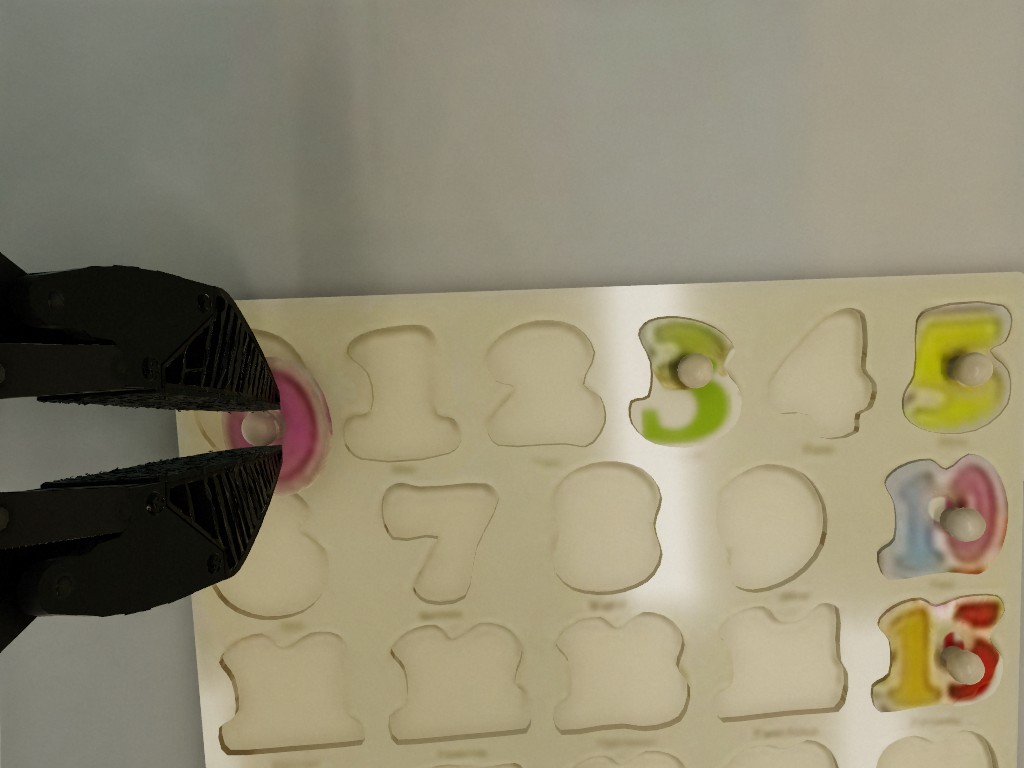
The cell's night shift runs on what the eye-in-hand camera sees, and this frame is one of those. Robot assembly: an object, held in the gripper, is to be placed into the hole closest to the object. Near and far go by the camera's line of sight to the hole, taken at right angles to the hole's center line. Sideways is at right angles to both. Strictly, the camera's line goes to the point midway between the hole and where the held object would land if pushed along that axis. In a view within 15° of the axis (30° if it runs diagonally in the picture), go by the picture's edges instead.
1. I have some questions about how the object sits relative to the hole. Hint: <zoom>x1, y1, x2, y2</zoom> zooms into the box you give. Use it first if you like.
<zoom>110, 280, 420, 590</zoom>
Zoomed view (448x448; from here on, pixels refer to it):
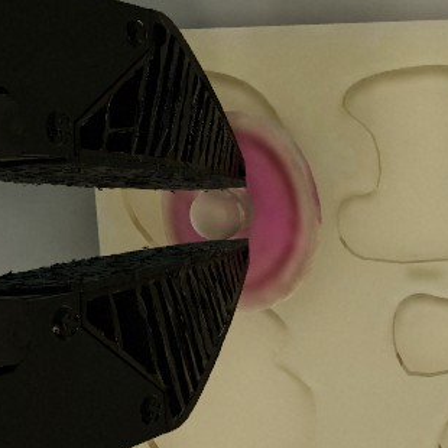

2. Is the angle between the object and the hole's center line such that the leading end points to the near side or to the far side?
near side

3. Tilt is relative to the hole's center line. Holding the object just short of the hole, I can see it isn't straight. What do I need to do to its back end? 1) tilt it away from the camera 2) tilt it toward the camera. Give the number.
2

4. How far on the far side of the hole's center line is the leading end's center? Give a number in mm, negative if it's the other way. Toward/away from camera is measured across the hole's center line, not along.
-6.8

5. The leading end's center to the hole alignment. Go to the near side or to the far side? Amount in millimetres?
far side, 6.8 mm
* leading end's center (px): (241, 210)
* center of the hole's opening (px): (205, 169)
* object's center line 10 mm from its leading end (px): (211, 218)
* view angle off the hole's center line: 21°
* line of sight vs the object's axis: 38°
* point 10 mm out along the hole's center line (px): (189, 173)
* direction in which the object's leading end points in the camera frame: [0.28, -0.10, 0.95]
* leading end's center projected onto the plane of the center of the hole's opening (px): (252, 205)
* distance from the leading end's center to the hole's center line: 13.5 mm
